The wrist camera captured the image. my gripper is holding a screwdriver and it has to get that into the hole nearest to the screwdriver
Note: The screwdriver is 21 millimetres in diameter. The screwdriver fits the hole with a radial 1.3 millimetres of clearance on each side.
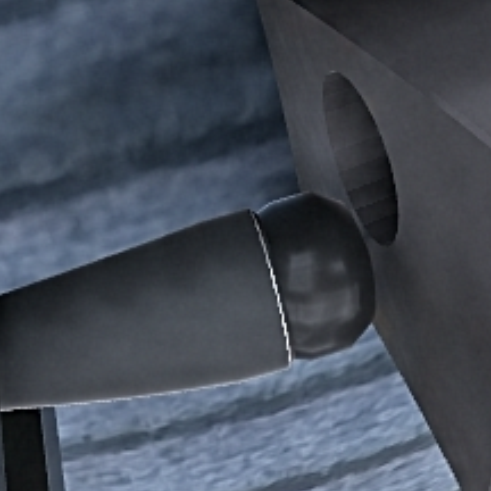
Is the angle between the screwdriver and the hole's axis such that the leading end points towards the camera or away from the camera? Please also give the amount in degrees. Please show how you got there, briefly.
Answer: If it were straight, the screwdriver would be seen about 75° from end-on
It's seen about 78° from end-on
Its tail end leans 78 - 75 = 3° away from the camera, so its leading end points towards the camera
So: 3° towards
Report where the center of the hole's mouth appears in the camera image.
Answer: (358, 159)
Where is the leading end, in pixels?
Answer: (366, 257)
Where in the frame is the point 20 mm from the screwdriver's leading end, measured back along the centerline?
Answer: (217, 302)
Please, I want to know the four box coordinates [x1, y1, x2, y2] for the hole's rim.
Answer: [322, 70, 398, 247]
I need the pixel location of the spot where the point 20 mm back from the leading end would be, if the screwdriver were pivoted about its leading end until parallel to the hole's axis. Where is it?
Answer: (219, 309)
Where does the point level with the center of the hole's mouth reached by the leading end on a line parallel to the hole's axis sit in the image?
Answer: (388, 248)
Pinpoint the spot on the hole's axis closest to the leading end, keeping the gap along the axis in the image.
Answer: (336, 167)
